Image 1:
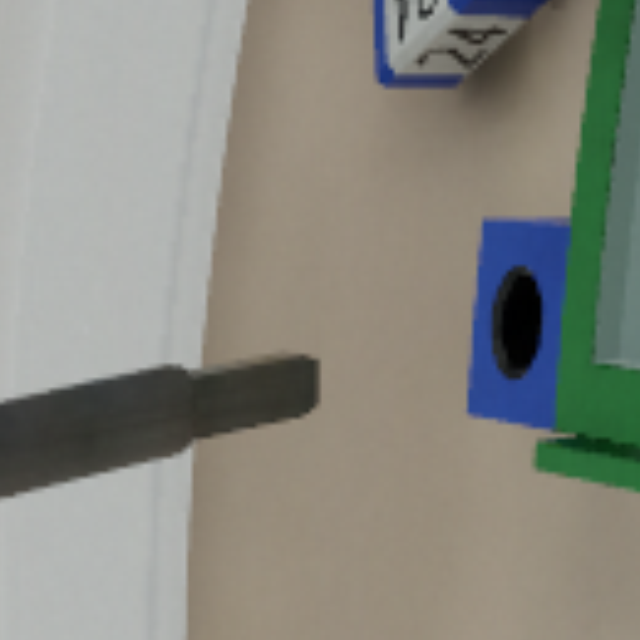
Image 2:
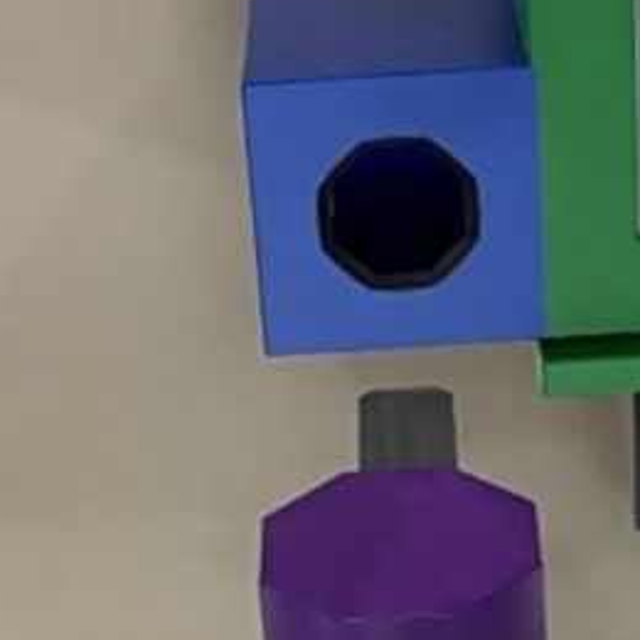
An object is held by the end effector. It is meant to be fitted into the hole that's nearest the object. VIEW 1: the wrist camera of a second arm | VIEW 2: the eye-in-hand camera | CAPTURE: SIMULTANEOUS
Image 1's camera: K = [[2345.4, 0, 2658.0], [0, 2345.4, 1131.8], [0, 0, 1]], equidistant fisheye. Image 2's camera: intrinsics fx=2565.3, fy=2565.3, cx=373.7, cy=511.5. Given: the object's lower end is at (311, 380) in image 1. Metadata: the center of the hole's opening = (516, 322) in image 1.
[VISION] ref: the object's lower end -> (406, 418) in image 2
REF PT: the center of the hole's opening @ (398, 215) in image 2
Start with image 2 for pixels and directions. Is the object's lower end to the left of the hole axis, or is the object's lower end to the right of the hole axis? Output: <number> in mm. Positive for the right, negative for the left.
-0.4
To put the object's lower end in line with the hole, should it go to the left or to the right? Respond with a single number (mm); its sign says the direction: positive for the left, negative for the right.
-0.4
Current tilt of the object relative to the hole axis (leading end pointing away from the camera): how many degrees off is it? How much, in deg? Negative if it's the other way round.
-4
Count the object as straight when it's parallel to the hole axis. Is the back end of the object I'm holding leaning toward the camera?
No.
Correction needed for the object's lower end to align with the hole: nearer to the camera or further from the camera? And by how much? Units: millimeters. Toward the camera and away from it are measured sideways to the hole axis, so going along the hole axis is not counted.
Nearer, 5.3 mm
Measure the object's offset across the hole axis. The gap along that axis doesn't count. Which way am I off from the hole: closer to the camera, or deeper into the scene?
Deeper into the scene.
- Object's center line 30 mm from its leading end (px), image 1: (124, 420)
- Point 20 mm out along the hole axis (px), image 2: (403, 293)
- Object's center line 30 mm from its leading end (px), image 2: (414, 613)
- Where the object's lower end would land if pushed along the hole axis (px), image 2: (397, 267)
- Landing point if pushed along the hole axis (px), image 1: (511, 361)
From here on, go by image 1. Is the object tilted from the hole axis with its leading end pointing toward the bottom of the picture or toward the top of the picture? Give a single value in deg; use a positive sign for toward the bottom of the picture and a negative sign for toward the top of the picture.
-4
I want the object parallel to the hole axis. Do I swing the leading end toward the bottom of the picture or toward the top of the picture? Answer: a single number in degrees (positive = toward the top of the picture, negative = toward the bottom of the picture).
-4
